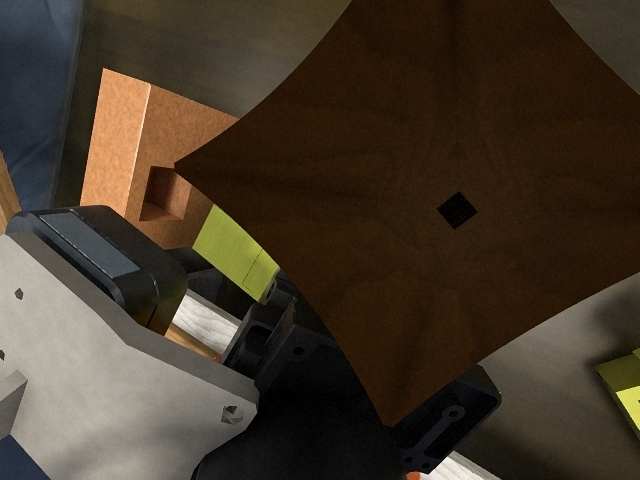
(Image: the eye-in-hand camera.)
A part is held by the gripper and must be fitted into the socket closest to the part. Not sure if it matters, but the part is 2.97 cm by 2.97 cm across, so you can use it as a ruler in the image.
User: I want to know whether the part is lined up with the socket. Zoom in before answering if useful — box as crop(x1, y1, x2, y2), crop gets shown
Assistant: crop(50, 90, 300, 340)
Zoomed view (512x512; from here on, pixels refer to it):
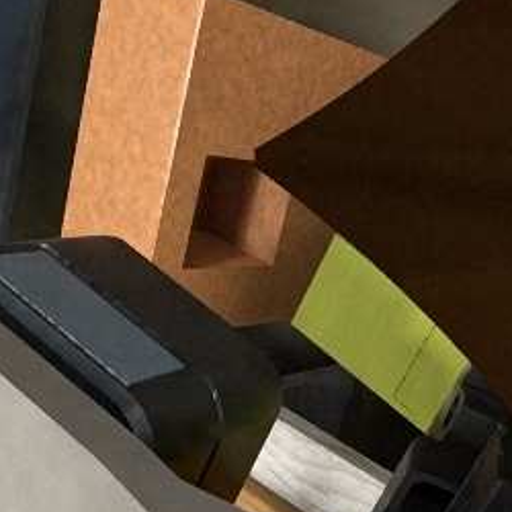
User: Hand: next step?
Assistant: Swing the part's tail end 11 deg up in the image and 8 deg toward the camera, pivoting on its leading end. Shift the part 2.5 mm up in the image and 18.5 mm toward the camera. Then slide it straight in.
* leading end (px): (346, 275)
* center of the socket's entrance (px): (242, 215)
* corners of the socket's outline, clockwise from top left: (206, 154), (297, 166), (272, 265), (181, 269)
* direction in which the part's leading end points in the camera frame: [-0.79, -0.58, 0.21]
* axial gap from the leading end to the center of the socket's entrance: 26.3 mm
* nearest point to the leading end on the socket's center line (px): (312, 248)
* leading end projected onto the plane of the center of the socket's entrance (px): (280, 243)
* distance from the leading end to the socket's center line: 18.6 mm
